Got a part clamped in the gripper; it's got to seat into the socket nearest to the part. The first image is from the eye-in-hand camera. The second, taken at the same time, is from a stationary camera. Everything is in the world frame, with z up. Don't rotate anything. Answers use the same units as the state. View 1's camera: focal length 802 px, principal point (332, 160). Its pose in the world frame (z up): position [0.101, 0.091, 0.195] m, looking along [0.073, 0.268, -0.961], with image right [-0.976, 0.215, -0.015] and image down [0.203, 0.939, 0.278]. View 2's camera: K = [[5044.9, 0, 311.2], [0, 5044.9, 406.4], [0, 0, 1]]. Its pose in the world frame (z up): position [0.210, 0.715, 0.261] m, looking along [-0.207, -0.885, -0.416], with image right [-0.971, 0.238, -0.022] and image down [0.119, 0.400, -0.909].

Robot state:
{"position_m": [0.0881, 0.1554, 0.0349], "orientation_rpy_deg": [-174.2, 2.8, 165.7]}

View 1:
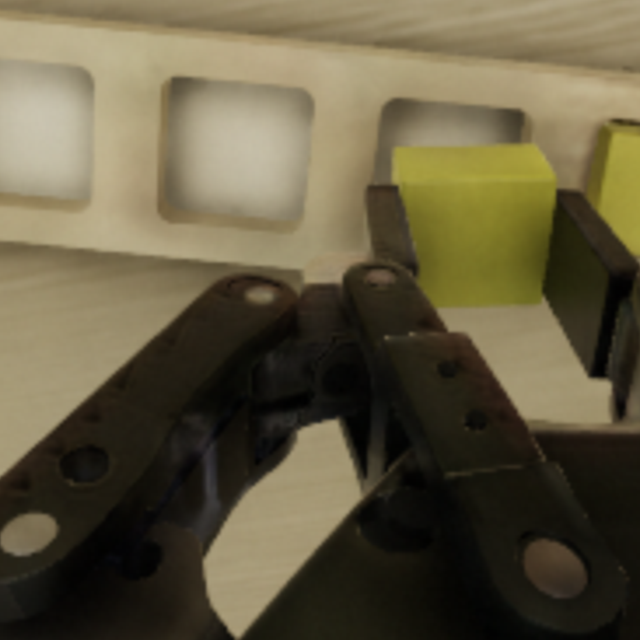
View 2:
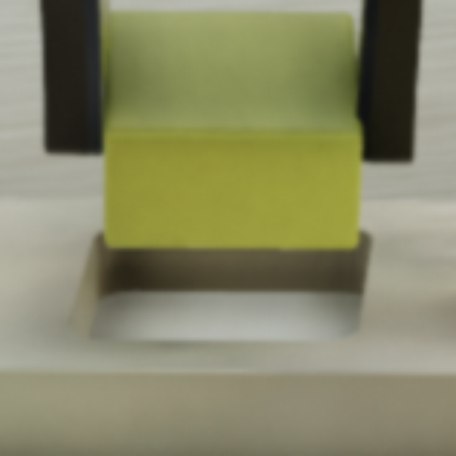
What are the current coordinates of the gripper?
[0.0881, 0.1554, 0.0349]
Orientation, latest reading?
[-174.2, 2.8, 165.7]
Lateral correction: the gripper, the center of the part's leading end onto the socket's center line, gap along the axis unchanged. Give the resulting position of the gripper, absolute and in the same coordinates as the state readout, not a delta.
[0.0887, 0.1528, 0.0349]
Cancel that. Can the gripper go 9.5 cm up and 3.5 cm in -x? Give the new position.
[0.0531, 0.1554, 0.1299]
